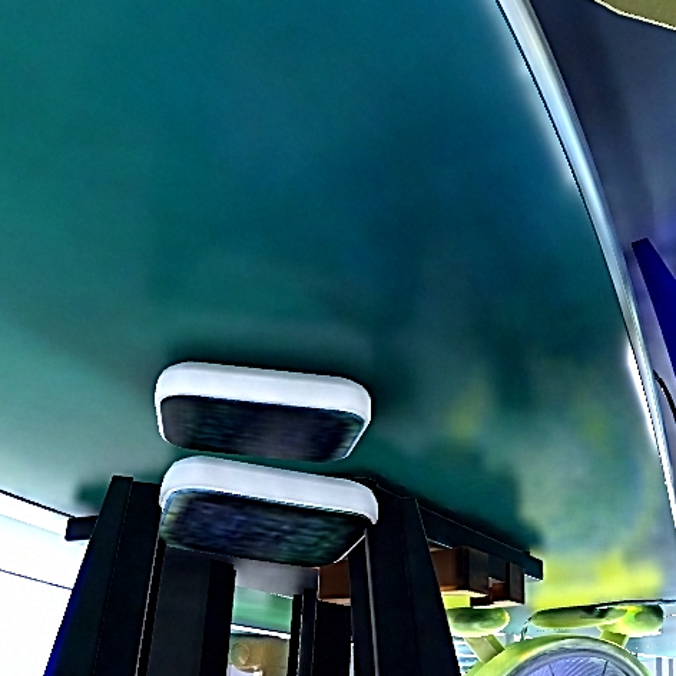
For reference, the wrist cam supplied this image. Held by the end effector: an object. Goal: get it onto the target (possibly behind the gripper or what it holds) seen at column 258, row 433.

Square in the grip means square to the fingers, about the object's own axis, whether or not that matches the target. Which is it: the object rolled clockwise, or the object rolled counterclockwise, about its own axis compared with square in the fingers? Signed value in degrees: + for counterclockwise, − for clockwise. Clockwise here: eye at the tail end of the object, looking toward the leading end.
-10.1

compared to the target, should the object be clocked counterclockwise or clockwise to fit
counterclockwise

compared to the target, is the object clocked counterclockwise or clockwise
clockwise

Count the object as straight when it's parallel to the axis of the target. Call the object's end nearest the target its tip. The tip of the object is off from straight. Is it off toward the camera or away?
away

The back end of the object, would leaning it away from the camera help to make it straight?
Yes

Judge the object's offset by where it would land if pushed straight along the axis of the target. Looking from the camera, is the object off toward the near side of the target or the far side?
Far side

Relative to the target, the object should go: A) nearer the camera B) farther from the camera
A

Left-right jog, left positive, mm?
2.0 mm

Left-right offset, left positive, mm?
-2.0 mm
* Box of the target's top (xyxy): [154, 395, 368, 464]
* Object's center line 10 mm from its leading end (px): (260, 531)
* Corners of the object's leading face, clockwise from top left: (186, 446), (368, 477), (323, 529), (167, 504)
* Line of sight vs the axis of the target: 69.6°
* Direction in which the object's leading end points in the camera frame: [0.06, -0.76, 0.64]
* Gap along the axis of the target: 12.1 mm
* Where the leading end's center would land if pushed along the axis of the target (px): (266, 444)
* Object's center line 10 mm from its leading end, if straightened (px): (259, 533)
